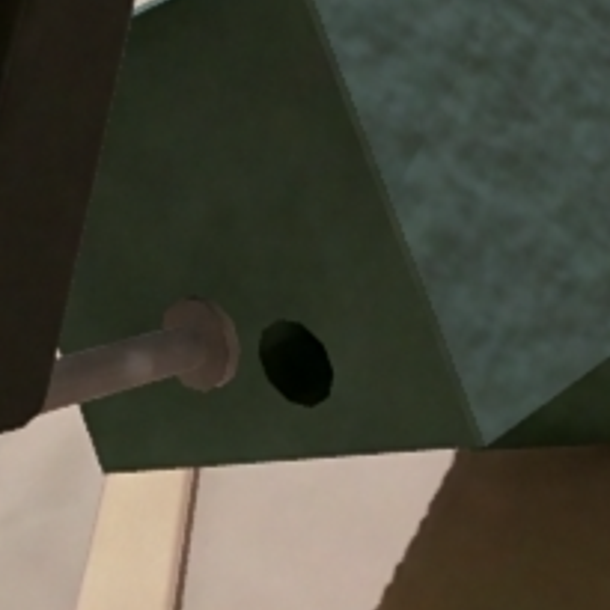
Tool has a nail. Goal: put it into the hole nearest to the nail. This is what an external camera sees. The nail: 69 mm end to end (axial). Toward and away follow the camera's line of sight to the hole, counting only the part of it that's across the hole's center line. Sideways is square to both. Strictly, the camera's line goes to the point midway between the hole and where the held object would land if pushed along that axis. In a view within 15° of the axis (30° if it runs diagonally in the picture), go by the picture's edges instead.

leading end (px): (204, 341)
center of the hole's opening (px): (295, 363)
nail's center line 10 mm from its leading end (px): (108, 369)
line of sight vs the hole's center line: 45 degrees
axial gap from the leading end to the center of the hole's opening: 11.5 mm
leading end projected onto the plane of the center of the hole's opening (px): (297, 293)

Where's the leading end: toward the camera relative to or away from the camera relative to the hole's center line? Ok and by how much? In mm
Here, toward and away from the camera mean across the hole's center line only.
4.2 mm toward

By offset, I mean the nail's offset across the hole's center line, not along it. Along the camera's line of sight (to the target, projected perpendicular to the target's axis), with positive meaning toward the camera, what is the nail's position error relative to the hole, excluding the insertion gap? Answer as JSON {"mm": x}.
{"mm": 4.2}

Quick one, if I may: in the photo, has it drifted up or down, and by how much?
Up, 4.7 mm

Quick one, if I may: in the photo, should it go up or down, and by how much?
Down, 4.7 mm

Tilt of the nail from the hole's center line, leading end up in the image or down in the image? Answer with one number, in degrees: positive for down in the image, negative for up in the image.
8

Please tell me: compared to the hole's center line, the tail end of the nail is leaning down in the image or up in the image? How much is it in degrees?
8 degrees up
